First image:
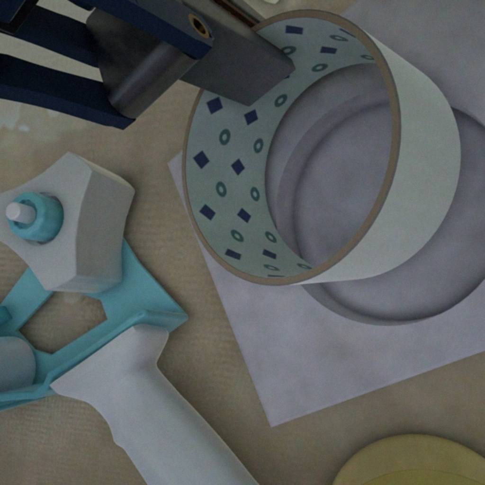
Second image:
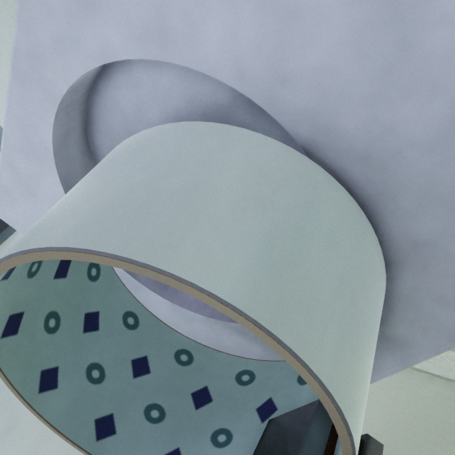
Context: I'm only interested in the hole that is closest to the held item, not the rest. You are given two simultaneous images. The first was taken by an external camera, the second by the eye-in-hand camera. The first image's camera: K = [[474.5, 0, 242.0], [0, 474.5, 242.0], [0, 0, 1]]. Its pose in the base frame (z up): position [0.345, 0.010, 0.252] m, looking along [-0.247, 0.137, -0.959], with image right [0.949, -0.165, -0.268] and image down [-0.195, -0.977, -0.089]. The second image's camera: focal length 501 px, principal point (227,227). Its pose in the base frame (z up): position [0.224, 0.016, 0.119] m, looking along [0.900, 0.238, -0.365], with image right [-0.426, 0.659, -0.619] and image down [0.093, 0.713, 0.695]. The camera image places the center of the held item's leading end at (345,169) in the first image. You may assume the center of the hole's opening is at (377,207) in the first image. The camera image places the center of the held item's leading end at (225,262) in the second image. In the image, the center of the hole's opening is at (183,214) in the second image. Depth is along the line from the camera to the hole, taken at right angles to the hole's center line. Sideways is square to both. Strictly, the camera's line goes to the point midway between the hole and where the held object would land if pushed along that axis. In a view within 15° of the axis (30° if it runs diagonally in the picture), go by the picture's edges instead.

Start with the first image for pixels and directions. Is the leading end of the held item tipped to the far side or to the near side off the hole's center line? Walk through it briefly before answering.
If it were straight, the held item would be seen about 25° from end-on
It's seen about 31° from end-on
Its back end leans 31 - 25 = 6° to the far side, so its leading end points to the near side
Final answer: Near side
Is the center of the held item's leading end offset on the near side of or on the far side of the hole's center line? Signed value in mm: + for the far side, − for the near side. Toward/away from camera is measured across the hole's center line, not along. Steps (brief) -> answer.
The first image: leading end at (345,169), hole at (377,207)
The second image: leading end at (225,262), hole at (183,214)
Let g be the gap along the axis, d the offset away from the first image's camera, and s the offset downward in the first image
s ≈ -9.8 mm
In the first image it looks 14.2 mm out along the axis: 0.35 g + 0.94 d + 0.07 s = 14.2
In the second image it looks 3.0 mm out along the axis: 0.78 g - 0.46 d - 0.43 s = 3.0
Solving: g = 6.4 mm, d = 13.5 mm
Final answer: 13.5
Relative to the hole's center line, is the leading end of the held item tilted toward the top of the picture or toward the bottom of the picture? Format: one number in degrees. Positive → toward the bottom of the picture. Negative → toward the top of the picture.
-2
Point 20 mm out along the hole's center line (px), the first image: (356,202)
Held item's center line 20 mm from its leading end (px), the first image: (315,162)
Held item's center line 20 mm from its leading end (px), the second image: (195,318)
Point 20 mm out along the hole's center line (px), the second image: (143,263)
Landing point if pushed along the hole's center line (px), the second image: (235,247)
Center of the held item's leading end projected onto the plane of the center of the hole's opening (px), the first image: (352,172)
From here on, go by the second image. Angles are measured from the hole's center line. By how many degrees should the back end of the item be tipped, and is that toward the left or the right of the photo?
3°, toward the left.
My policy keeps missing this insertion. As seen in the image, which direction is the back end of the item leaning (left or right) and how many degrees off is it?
Right, 3 degrees
